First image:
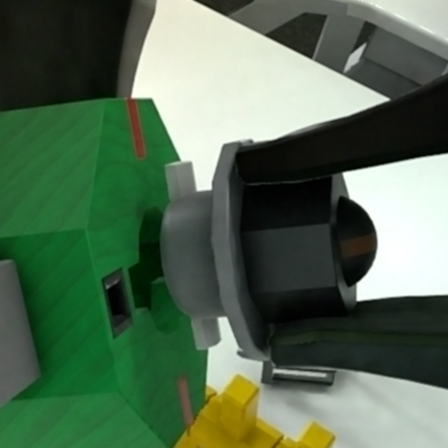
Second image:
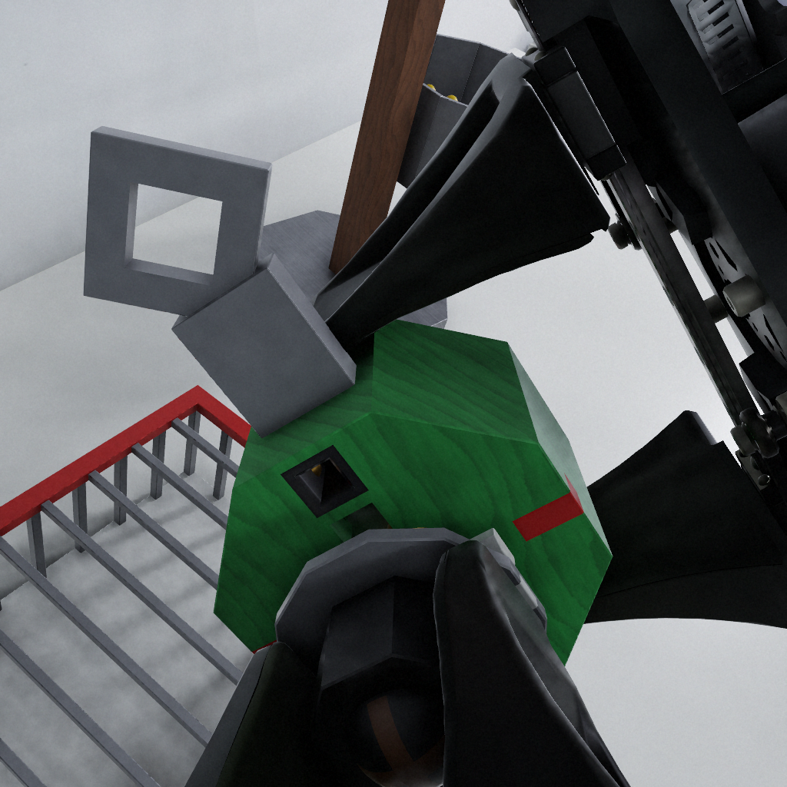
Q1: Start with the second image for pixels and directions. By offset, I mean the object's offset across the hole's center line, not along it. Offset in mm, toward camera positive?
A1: 5 mm
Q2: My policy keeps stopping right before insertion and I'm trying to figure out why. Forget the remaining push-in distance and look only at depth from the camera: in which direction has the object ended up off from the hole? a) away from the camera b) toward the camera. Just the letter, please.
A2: b
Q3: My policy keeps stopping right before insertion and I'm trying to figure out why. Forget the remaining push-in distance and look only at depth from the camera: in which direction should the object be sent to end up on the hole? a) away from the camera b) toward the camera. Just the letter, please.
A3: a
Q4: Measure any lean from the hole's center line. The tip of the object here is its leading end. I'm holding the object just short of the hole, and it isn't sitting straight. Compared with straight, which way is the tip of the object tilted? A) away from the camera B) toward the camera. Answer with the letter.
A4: A
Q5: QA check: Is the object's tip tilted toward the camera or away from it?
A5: The tip is tilted 3° away from the camera.
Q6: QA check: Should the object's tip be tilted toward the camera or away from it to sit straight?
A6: The tip should be tilted 3° toward the camera.
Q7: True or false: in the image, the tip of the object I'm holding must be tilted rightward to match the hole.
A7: False
